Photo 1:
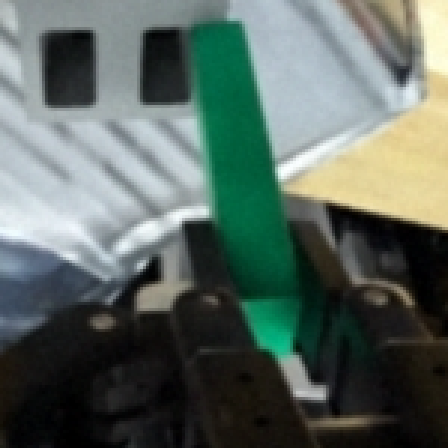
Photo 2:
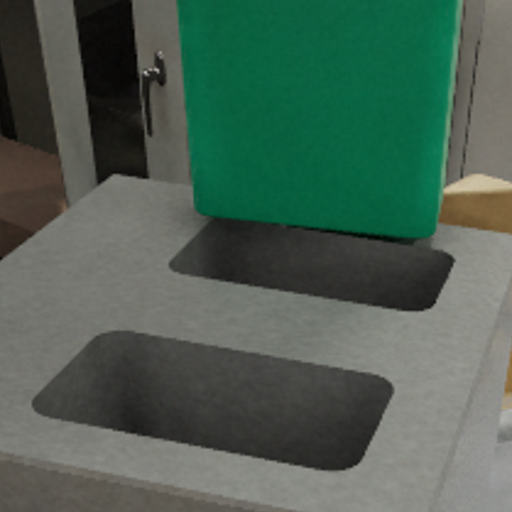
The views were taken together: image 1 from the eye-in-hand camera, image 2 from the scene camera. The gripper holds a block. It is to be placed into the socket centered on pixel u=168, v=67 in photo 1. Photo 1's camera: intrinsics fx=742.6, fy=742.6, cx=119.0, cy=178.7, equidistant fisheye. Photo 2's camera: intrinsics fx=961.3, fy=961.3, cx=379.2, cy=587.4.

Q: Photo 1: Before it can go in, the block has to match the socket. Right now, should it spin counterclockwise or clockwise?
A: clockwise
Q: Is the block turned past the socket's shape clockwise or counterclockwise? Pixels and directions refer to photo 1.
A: counterclockwise
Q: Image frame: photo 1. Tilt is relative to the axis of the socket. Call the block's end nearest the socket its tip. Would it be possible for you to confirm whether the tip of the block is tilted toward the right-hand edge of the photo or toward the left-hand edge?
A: It is tilted toward the right-hand edge.
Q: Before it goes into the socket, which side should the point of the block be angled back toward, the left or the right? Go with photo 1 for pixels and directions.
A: It should be angled back toward the left.
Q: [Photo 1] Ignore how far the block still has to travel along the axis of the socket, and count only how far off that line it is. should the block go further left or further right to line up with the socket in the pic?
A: further left
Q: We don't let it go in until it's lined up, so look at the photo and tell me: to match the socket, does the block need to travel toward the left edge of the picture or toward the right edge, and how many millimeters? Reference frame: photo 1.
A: Toward the left edge, 14.7 mm
